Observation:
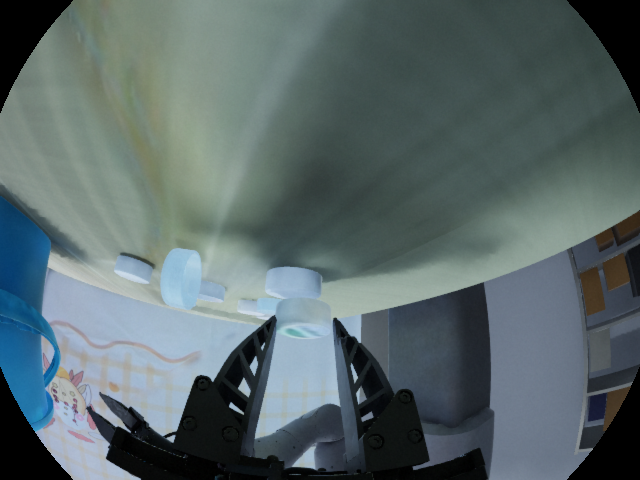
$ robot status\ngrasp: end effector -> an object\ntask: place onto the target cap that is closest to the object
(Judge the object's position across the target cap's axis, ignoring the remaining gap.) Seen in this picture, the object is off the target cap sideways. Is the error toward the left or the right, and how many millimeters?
Toward the right, 6.9 mm

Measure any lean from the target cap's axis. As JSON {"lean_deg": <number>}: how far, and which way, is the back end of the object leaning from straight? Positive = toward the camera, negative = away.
{"lean_deg": 14}

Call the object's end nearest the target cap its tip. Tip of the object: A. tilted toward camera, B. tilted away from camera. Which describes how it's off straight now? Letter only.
B
